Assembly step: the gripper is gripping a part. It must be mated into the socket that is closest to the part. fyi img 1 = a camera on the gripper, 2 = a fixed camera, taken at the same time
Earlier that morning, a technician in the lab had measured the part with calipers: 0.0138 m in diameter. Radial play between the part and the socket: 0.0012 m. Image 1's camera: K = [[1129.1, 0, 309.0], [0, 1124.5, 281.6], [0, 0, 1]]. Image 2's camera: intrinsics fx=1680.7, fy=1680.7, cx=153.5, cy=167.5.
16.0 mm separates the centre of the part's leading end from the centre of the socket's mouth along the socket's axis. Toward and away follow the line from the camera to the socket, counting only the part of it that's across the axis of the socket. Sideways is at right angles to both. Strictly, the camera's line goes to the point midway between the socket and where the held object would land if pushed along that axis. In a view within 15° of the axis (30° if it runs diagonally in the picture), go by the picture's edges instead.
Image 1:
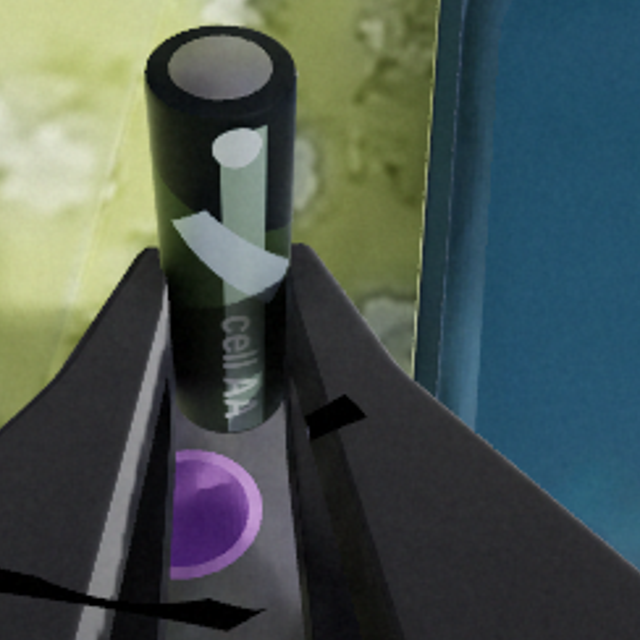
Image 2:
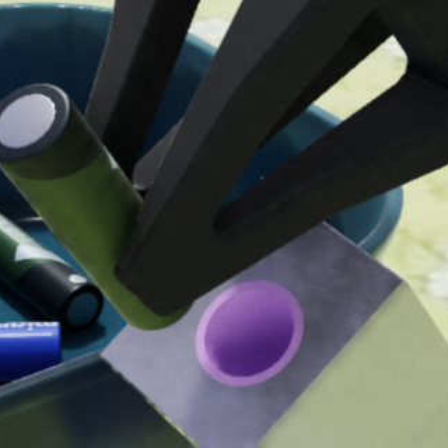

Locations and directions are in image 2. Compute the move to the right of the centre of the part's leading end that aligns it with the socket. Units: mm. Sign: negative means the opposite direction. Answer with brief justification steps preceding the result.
Leading end at (163, 299), socket at (248, 332)
Gap along the axis ≈ 16.0 mm
Pushed straight in, it lands at (201, 340)
Its miss has a component of 40.5 px to the left
Scale that way ≈ 5.9 px/mm
Offset = 40.5 / 5.9 = 6.9 mm
Answer: 6.9
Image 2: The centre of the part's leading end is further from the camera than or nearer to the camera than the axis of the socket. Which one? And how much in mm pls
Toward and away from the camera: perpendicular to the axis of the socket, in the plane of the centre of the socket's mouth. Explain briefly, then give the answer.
Image 2: leading end at (163, 299), socket at (248, 332)
Image 1: leading end at (229, 395), socket at (186, 511)
Let g be the gap along the axis, d the offset away from image 2's camera, and s the offset to the right in image 2
s ≈ -6.9 mm
In image 2 it looks 13.1 mm out along the axis: 0.56 g + 0.83 d + 0.02 s = 13.1
In image 1 it looks 13.1 mm out along the axis: 0.56 g - 0.26 d - 0.79 s = 13.1
Solving: g = 16.0 mm, d = 5.1 mm
Answer: 5.1 mm further
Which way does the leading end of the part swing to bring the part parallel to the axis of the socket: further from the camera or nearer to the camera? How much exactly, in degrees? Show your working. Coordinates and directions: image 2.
If it were straight, the part would be seen about 37° from end-on
It's seen about 39° from end-on
Its tail end leans 39 - 37 = 2° further from the camera, so its leading end points nearer to the camera
Answer: 2° further
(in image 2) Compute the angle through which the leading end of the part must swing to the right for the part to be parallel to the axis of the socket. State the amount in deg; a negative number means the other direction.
3
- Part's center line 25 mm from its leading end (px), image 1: (225, 258)
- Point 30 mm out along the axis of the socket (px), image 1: (165, 358)
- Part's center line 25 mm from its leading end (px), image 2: (99, 217)
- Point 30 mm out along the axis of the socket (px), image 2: (177, 250)
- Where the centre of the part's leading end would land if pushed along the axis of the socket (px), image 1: (235, 472)
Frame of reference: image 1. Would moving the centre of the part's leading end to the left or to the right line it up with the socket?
Left
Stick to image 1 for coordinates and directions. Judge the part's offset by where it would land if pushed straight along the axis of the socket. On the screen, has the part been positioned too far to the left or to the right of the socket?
It has been positioned too far to the right.
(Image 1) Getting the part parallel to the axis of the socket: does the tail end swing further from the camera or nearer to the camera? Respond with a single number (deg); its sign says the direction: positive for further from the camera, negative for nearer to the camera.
4
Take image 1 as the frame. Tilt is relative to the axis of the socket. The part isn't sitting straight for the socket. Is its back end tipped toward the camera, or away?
Toward
